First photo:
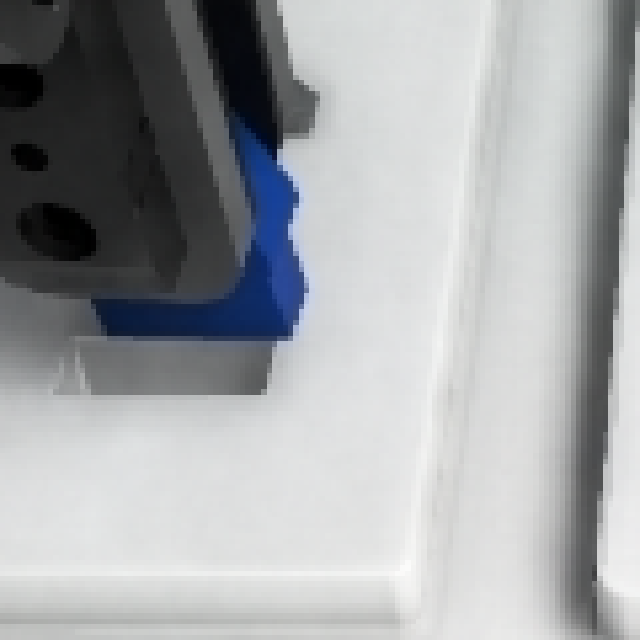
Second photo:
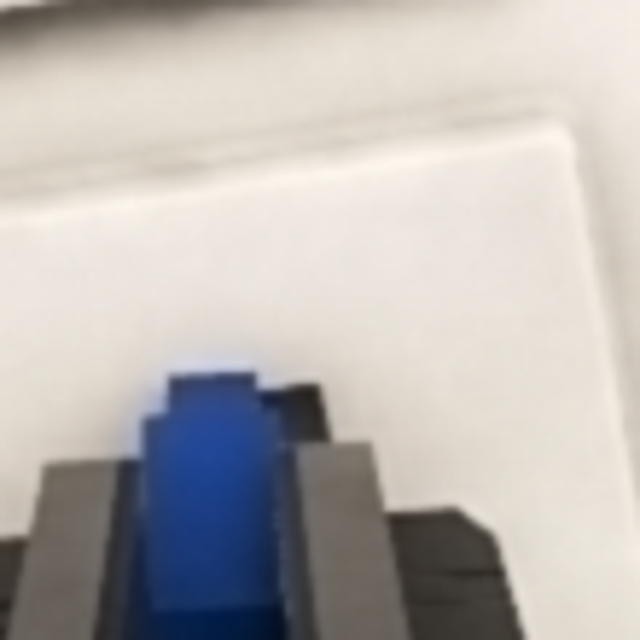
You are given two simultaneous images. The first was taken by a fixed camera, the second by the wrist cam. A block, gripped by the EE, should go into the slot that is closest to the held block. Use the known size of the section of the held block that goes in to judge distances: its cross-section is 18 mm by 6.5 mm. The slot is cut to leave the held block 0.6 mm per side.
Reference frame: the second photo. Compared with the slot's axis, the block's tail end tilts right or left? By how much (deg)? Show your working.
Leading end at (219,491)
20 mm back along its center line: (221,630)
If it were straight, that would be at (201,604)
The difference has a component of 22.9 px right
At about 15.4 px/mm, that's 22.9 / 15.4 = 1.5 mm
Its tail end leans asin(1.5 / 20) = 4° that way, so its leading end points left
Answer: Right, 4 degrees
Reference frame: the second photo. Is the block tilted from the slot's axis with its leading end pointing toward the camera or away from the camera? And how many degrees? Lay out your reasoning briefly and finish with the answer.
If it were straight, the block would be seen about 21° from end-on
It's seen about 26° from end-on
Its tail end leans 26 - 21 = 5° away from the camera, so its leading end points toward the camera
Answer: Toward, 5 degrees
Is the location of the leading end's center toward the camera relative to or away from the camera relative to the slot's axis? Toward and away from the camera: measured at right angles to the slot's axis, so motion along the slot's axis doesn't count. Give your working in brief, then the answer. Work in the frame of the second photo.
The second photo: leading end at (219,491), slot at (293,519)
The first photo: leading end at (207,313), slot at (164,365)
Let g be the gap along the axis, d the offset away from the second photo's camera, and s the offset to the right in the second photo
s ≈ -5.5 mm
In the second photo it looks -1.4 mm out along the axis: 0.37 g + 0.93 d + 0.03 s = -1.4
In the first photo it looks 3.6 mm out along the axis: 0.74 g + 0.41 d - 0.53 s = 3.6
Solving: g = 2.1 mm, d = -2.2 mm
Answer: Toward
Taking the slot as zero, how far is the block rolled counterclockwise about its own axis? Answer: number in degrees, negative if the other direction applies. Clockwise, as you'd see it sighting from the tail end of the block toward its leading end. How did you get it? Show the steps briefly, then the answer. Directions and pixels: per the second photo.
Across its leading end, its midline runs from (175,493) to (264,489)
Matched to the slot, that would run from (175,498) to (264,483)
So it's rolled about 7° clockwise
Answer: -7
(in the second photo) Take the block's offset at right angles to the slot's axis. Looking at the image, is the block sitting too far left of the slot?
Yes
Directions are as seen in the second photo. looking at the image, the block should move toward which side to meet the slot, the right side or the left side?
the right side
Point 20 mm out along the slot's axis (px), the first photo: (118,194)
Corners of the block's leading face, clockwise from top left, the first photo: (126,287), (309,287), (291,340), (106,338)
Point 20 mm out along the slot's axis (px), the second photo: (282,635)
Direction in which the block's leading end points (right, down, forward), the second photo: [0.05, -0.16, 0.99]
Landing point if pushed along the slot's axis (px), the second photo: (221,480)
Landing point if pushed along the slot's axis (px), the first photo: (211,329)
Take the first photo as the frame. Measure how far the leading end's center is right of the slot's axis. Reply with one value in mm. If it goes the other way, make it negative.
4.9
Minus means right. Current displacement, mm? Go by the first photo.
-4.9 mm
